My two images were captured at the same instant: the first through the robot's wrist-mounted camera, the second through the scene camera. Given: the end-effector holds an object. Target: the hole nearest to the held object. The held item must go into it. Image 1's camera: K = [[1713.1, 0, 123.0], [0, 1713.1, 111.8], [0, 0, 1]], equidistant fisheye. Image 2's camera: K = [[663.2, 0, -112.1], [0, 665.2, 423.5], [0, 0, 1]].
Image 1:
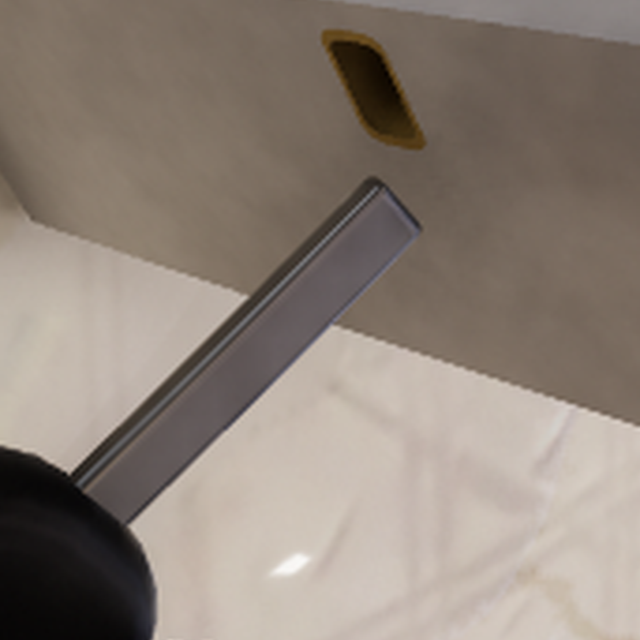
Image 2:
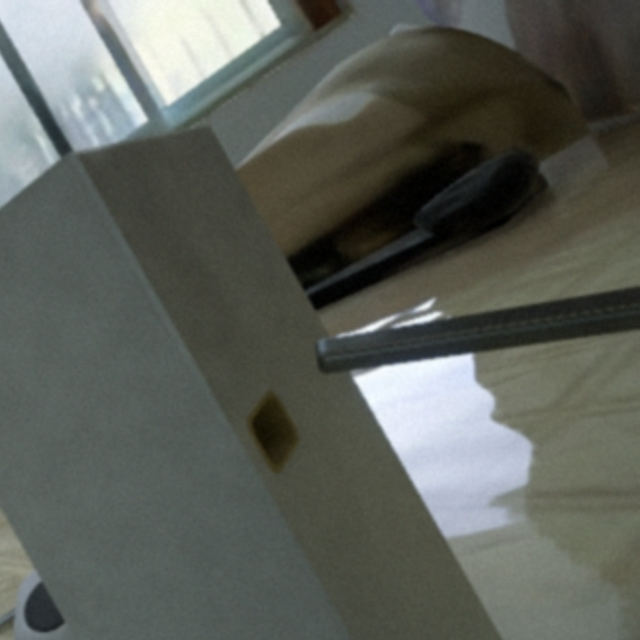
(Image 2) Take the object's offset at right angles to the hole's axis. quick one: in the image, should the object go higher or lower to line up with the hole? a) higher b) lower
b

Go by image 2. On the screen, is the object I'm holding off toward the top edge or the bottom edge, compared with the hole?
top

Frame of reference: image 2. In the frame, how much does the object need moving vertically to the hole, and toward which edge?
5.6 mm, toward the bottom edge

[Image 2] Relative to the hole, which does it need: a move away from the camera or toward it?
toward

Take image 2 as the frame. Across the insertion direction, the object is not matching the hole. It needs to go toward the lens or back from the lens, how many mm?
Toward the lens, 3.8 mm.

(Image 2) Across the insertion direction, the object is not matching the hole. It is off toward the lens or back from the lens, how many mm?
Back from the lens, 3.8 mm.

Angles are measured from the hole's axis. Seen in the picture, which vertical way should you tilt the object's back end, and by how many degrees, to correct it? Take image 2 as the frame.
Up, 14°

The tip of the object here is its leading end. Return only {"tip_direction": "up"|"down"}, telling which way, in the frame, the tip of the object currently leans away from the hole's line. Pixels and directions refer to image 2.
{"tip_direction": "up"}

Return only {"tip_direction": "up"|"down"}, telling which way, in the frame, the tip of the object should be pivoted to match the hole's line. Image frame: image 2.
{"tip_direction": "down"}

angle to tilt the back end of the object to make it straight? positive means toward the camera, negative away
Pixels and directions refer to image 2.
+17°

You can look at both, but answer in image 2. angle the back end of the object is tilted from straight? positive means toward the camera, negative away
-17°

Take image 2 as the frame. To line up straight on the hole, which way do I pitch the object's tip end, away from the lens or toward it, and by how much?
Away from the lens, 17°
